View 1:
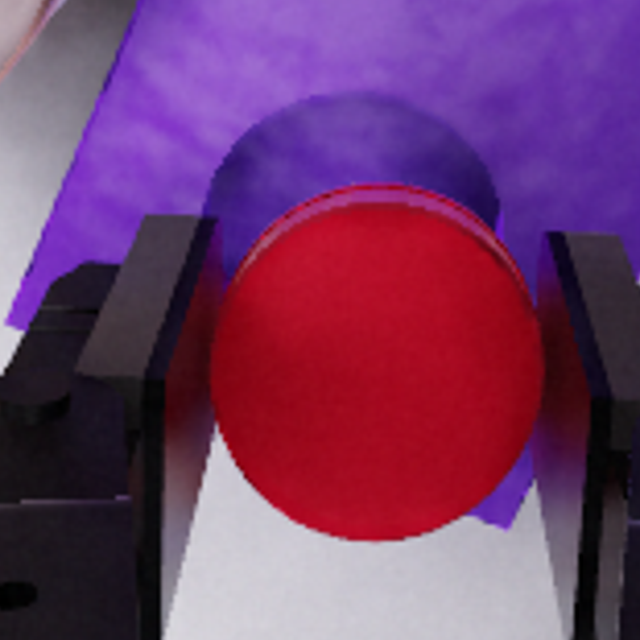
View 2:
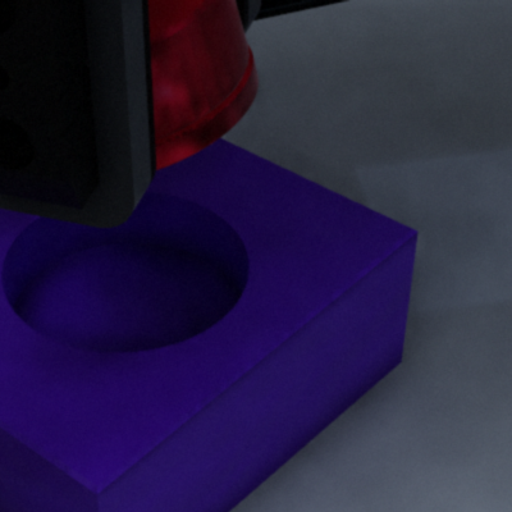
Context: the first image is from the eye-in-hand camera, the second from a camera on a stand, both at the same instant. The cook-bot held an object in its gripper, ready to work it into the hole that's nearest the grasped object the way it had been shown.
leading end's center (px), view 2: (135, 111)
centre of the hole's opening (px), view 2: (123, 267)
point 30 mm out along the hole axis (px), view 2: (109, 69)
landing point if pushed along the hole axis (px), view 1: (380, 255)
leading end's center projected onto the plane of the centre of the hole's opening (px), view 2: (143, 254)
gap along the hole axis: 22.4 mm
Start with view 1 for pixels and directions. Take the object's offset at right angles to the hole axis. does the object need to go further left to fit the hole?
yes
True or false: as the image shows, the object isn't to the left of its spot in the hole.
True
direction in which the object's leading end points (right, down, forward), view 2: [0.33, 0.69, 0.64]
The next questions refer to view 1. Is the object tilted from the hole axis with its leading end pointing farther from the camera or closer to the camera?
farther
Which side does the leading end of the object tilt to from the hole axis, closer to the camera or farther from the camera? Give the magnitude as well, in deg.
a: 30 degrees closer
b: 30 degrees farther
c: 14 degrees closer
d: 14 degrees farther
d
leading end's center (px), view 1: (376, 344)
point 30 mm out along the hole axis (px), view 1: (340, 361)
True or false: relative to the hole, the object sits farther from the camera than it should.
True
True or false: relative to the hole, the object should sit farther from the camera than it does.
False
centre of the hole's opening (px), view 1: (350, 240)
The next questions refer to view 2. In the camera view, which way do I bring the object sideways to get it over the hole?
To the left
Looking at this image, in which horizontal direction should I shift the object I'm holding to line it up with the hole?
To the left.
